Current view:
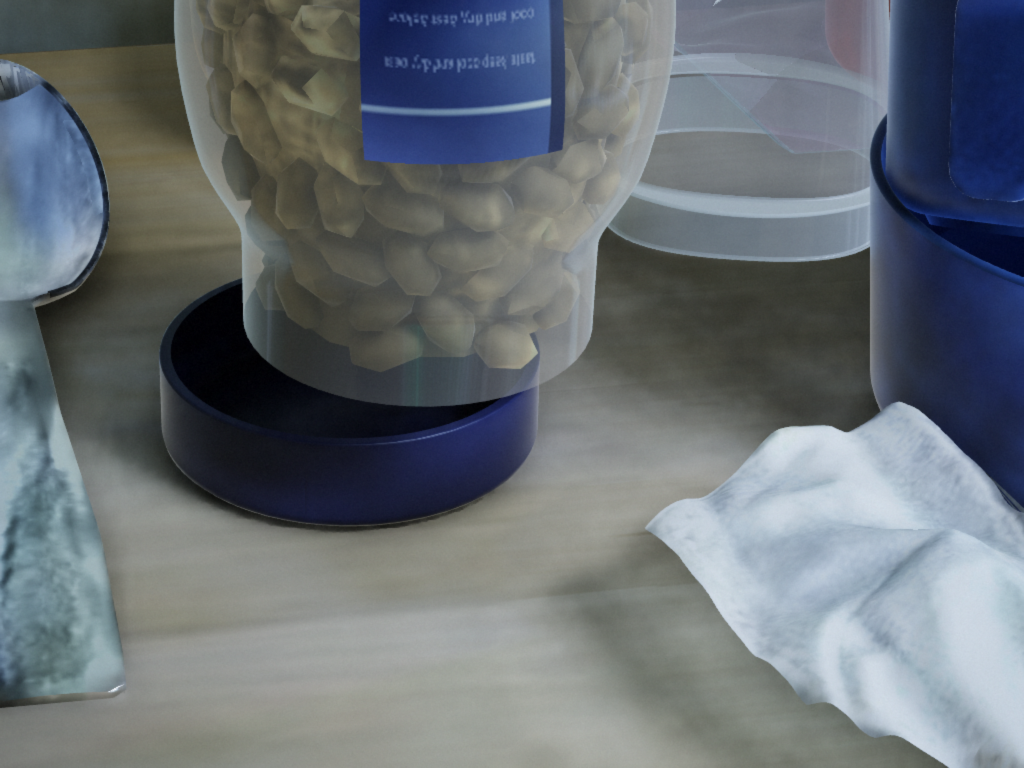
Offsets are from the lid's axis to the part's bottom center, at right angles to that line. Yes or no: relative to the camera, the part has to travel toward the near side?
Yes

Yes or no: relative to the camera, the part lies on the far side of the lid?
Yes

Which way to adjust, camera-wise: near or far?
Near.

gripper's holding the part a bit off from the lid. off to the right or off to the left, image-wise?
to the right

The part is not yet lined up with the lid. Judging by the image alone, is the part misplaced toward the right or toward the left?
Toward the right
